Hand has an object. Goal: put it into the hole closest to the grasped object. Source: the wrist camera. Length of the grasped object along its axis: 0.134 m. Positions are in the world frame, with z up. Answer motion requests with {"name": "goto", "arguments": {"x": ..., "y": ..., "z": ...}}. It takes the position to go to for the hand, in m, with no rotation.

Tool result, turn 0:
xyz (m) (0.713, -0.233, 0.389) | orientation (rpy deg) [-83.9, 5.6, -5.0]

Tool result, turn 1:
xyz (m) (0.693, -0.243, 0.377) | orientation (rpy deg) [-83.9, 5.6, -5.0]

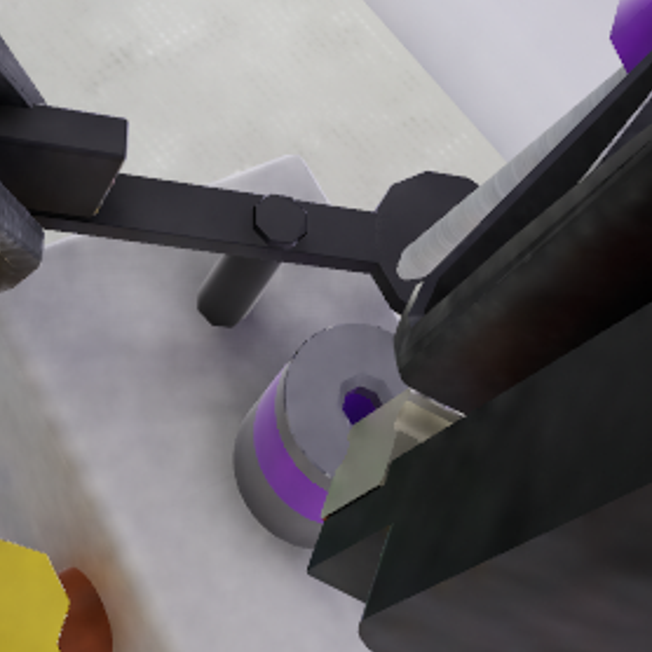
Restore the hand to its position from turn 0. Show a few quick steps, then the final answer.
Now at (0.693, -0.243, 0.377)
Move by (0.020, 0.010, 0.012)
x: 0.693 + 0.020 = 0.713
y: -0.243 + 0.010 = -0.233
z: 0.377 + 0.012 = 0.389
Final answer: {"name": "goto", "arguments": {"x": 0.713, "y": -0.233, "z": 0.389}}
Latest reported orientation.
[-83.9, 5.6, -5.0]
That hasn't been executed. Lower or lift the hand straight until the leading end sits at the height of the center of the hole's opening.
{"name": "goto", "arguments": {"x": 0.693, "y": -0.243, "z": 0.350}}
